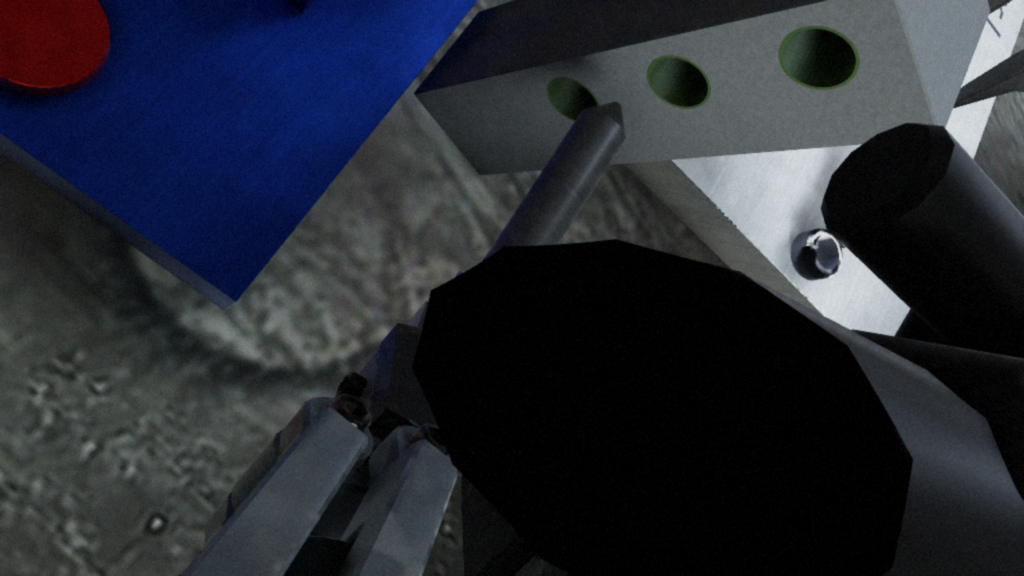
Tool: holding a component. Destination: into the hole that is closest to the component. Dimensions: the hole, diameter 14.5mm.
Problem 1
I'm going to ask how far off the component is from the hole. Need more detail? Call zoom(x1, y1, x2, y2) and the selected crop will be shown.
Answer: zoom(450, 0, 780, 330)
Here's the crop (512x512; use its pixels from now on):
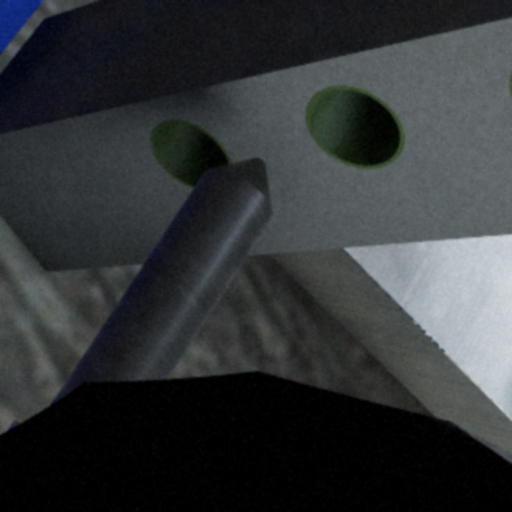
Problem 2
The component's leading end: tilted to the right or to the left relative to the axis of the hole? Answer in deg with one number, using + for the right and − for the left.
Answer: +1
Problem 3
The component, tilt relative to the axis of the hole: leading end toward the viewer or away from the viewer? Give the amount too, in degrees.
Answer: Toward, 13°
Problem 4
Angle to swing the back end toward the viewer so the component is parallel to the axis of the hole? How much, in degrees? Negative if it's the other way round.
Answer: +13
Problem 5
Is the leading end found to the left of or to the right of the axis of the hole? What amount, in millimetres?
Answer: Left, 9 mm
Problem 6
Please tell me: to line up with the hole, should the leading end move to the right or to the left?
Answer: Right
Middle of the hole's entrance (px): (354, 128)
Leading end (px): (259, 161)
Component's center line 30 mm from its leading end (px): (153, 324)
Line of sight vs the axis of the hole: 48°
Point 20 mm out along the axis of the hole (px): (298, 221)
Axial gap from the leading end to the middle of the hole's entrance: 13 mm
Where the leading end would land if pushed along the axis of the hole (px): (296, 103)
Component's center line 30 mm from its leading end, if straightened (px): (164, 309)
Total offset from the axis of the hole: 10 mm
